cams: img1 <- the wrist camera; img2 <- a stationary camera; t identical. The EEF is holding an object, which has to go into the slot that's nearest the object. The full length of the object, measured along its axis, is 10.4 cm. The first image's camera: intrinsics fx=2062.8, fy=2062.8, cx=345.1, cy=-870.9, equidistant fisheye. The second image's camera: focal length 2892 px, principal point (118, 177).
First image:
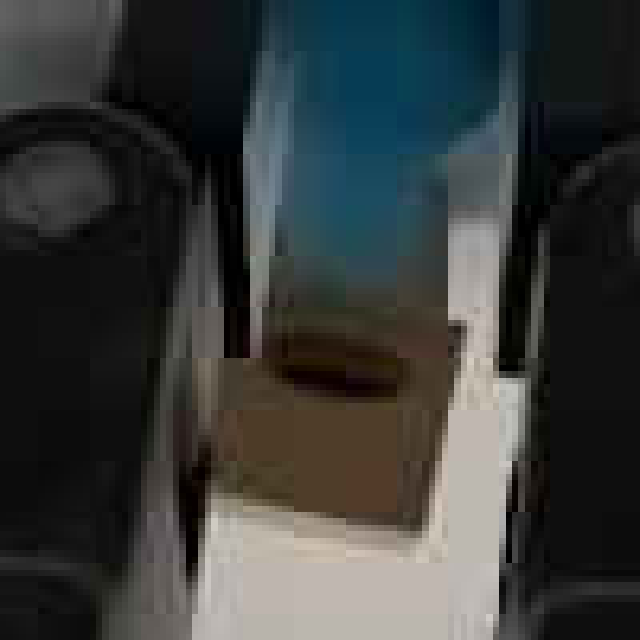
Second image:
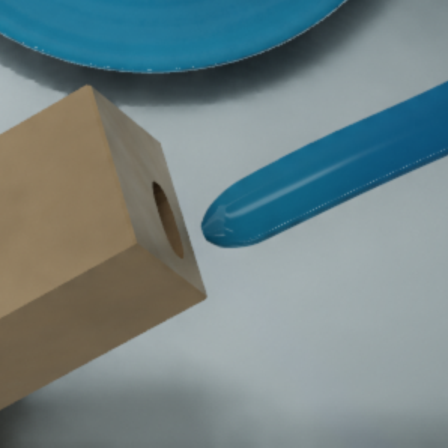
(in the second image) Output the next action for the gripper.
Swing the object's tail end 3° toward the top of the picture and 4° nearer to the camera, pivoting on its leading end. Move the object 4.5 mm toward the top of the picture and 7.6 mm nearer to the camera. Then push it straight in.

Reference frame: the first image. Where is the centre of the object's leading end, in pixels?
(345, 276)

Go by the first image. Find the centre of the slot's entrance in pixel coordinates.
(333, 365)

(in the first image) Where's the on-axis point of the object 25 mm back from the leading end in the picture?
(355, 203)

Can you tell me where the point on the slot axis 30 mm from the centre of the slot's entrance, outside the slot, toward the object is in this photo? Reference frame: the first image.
(334, 319)

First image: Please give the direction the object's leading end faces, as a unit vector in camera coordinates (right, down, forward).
[-0.03, 0.73, 0.68]

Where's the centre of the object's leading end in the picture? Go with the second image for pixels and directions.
(204, 232)

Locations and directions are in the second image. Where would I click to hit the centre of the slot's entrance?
(167, 219)

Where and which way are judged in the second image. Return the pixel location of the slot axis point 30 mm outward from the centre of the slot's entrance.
(334, 128)

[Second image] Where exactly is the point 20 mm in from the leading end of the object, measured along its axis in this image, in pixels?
(318, 178)

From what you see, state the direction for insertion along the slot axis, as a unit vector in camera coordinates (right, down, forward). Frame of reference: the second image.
[-0.83, 0.46, 0.31]

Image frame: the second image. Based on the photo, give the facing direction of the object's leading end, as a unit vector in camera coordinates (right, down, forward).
[-0.87, 0.42, 0.24]

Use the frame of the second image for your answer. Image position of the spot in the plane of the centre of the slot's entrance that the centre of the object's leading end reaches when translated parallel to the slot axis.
(194, 238)

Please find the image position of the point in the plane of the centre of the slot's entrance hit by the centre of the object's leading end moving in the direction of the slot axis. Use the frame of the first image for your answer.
(345, 279)

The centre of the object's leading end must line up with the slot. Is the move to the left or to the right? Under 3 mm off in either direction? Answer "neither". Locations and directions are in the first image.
neither

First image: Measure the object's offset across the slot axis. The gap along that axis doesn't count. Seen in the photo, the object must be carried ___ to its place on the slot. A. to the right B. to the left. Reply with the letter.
B
